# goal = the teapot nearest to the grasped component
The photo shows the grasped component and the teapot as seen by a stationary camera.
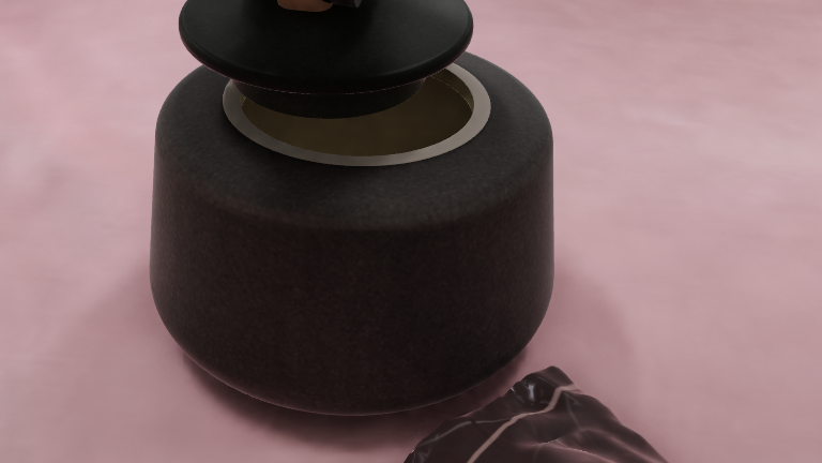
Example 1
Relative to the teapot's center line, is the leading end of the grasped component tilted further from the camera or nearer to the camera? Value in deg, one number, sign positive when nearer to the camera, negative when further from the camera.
-3
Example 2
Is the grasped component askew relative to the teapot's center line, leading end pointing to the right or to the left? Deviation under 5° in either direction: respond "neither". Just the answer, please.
neither
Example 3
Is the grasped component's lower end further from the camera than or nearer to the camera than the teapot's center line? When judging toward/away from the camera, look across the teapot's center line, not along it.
Further
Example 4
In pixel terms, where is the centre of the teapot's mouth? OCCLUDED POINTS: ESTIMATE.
(358, 94)
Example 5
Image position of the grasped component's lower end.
(329, 69)
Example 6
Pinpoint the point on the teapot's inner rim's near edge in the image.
(359, 155)
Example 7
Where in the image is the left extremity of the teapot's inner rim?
(239, 92)
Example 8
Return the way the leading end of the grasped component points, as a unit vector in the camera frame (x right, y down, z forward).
[-0.04, 0.78, 0.63]
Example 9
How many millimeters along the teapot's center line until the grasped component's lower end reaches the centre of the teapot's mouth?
5.0 mm
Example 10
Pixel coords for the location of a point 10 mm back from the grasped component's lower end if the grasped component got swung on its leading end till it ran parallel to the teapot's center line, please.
(329, 24)
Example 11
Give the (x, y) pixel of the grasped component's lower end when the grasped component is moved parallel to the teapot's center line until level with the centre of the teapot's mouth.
(329, 89)
